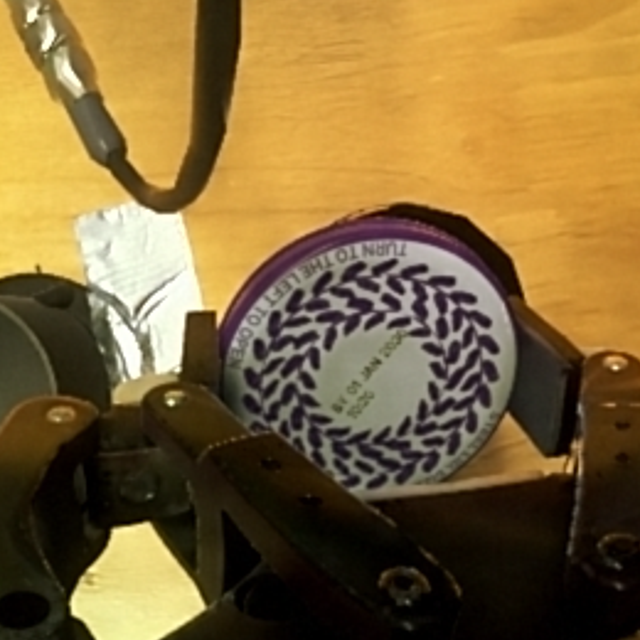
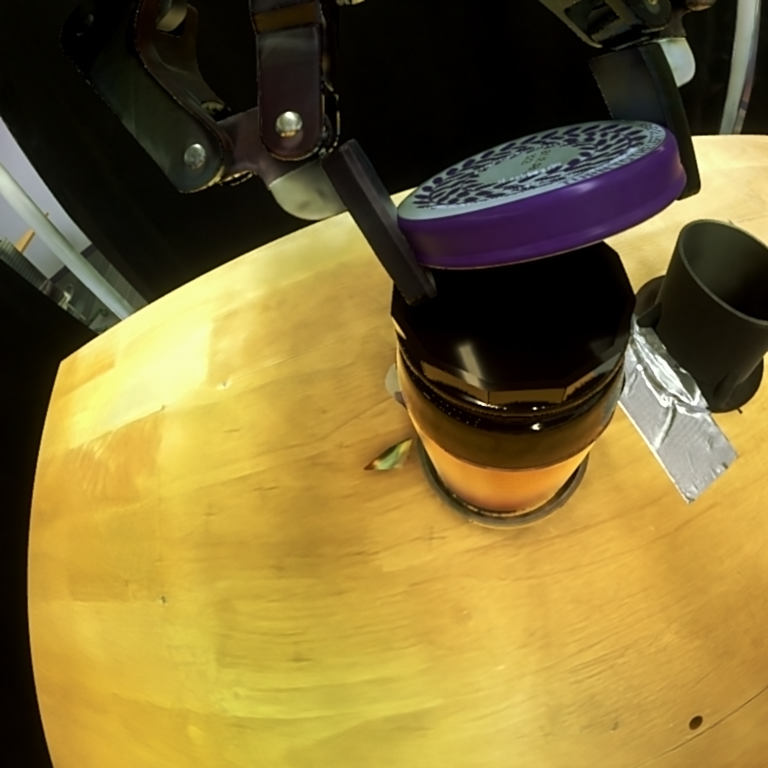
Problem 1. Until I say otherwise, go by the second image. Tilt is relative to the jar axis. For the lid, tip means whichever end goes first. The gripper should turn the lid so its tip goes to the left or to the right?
So the tip goes to the left.

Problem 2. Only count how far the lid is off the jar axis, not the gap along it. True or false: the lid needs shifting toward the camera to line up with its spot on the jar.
True

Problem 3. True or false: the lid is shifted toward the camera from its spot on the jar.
False

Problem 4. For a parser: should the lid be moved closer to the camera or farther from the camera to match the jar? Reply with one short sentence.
It should be moved closer to the camera.

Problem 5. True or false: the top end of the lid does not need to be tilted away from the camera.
True

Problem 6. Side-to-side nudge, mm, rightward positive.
-6 mm

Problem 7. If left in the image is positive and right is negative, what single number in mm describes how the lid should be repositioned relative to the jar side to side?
+6 mm
